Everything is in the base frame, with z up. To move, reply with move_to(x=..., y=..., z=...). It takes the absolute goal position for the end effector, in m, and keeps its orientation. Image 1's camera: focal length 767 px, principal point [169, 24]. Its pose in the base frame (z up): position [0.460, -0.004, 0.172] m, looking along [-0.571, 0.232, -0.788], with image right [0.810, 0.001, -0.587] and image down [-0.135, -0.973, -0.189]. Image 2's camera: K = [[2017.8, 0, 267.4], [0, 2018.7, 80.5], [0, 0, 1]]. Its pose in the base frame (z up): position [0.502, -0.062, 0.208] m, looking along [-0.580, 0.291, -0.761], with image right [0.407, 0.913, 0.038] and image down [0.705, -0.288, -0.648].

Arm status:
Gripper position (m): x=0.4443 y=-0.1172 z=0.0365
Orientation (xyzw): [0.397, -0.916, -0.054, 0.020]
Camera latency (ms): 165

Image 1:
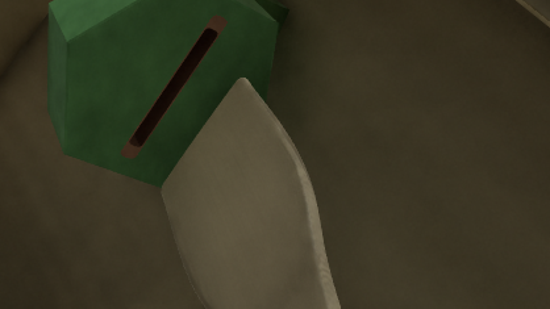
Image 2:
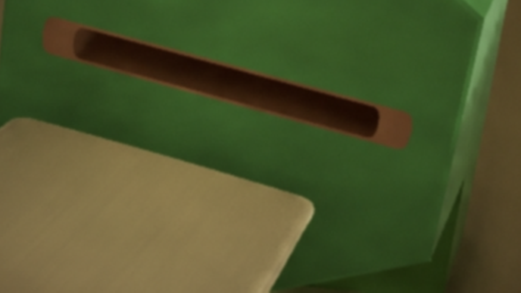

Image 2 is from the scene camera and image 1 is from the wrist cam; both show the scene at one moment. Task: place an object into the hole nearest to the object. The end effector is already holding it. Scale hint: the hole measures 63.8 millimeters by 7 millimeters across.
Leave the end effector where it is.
move_to(x=0.4443, y=-0.1172, z=0.0365)
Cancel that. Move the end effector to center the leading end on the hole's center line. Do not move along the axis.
move_to(x=0.4446, y=-0.1152, z=0.0391)
